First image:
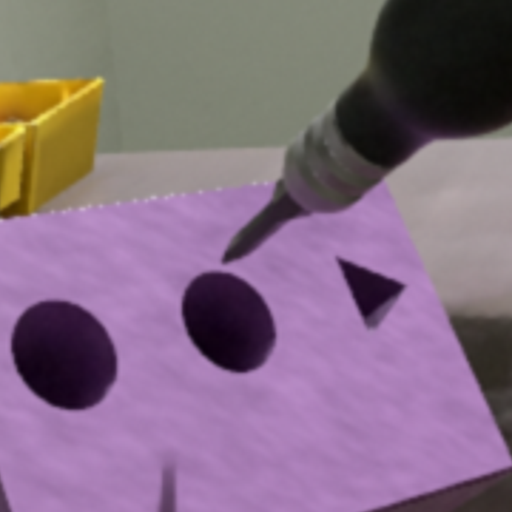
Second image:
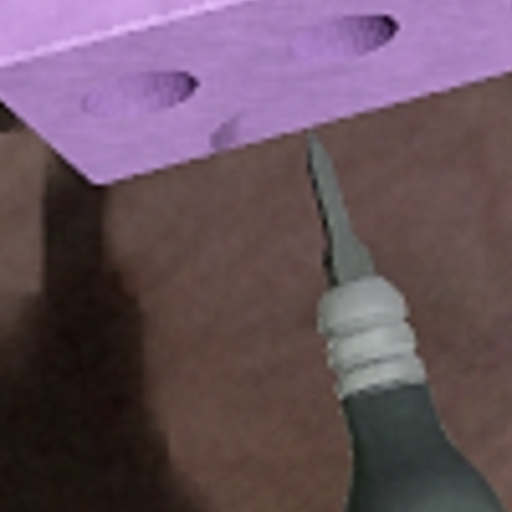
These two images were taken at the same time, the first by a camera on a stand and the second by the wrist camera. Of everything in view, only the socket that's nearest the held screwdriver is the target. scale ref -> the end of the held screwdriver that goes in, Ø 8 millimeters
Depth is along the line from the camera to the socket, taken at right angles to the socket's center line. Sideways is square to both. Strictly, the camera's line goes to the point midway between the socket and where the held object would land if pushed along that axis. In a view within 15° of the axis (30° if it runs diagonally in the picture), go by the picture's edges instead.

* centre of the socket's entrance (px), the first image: [229, 321]
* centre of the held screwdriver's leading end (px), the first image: [223, 261]
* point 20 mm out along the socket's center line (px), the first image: [344, 224]
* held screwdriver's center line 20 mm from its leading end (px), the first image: [342, 155]
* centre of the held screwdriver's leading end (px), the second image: [310, 131]
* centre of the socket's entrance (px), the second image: [342, 39]
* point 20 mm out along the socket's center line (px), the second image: [402, 243]
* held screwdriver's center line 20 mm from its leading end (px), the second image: [370, 342]
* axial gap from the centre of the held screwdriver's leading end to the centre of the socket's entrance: 8.5 mm
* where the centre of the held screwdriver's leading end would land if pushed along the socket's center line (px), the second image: [284, 43]
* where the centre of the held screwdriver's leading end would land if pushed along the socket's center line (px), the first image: [177, 302]
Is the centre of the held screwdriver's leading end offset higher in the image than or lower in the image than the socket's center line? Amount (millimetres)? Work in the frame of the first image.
higher, 4.6 mm
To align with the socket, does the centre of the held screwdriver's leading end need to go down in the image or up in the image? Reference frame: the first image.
down
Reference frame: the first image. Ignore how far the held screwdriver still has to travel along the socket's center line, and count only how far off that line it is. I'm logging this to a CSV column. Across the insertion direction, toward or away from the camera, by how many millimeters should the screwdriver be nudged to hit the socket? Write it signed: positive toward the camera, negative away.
-3.5
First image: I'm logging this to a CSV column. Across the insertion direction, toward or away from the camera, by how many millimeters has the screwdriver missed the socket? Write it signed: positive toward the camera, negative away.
3.5
